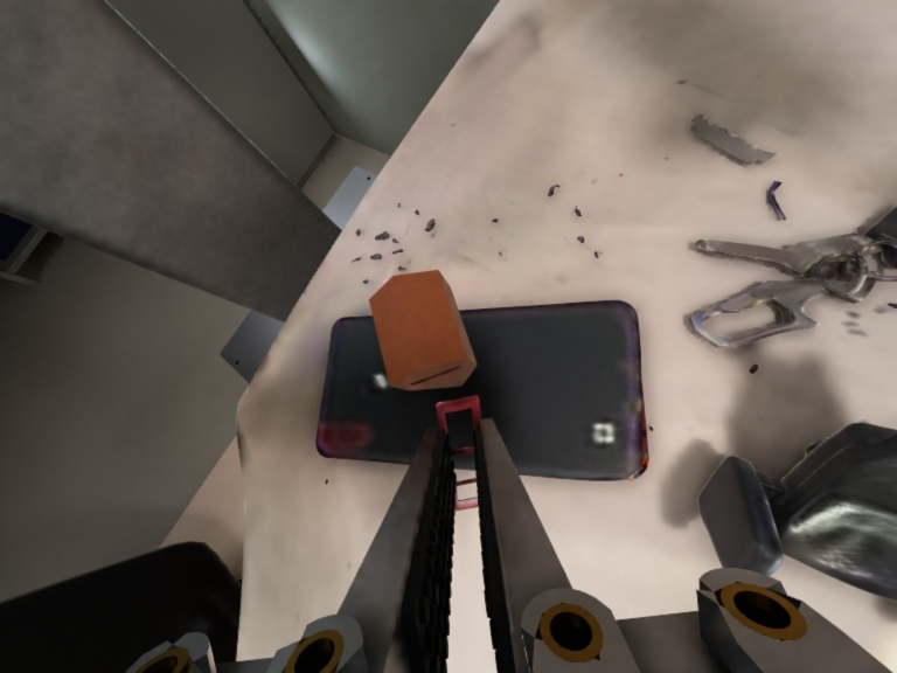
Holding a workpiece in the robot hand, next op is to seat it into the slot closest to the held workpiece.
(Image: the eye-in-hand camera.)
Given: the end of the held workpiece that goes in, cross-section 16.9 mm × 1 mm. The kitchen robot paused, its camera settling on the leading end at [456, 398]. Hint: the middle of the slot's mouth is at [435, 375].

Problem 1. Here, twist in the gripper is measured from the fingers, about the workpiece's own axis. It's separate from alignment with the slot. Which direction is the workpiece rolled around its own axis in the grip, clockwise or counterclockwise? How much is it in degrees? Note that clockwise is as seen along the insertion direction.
Counterclockwise, 3.3°
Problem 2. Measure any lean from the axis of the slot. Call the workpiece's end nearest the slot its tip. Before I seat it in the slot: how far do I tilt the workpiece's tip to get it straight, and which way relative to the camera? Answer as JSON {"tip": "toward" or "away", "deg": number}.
{"tip": "away", "deg": 13.9}
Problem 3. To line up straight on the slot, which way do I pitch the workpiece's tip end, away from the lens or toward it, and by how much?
Away from the lens, 13.9°
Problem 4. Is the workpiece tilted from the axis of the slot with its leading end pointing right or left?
Right
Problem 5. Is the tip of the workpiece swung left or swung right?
It's swung right.
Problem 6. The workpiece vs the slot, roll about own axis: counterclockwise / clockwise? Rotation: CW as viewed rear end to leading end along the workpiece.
Clockwise
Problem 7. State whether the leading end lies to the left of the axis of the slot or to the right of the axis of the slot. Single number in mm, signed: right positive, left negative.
5.2
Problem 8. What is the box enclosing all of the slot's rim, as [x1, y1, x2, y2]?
[409, 365, 462, 385]
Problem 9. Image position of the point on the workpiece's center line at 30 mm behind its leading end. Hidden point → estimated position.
[472, 480]
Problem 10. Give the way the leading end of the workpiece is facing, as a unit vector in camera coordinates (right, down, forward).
[-0.18, -0.98, 0.09]
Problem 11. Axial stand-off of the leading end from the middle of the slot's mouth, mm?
11.2 mm
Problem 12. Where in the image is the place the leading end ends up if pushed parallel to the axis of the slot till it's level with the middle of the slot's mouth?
[448, 370]
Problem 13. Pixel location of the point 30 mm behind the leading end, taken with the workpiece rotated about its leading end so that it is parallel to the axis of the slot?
[482, 483]
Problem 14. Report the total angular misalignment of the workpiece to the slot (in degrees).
15.3°
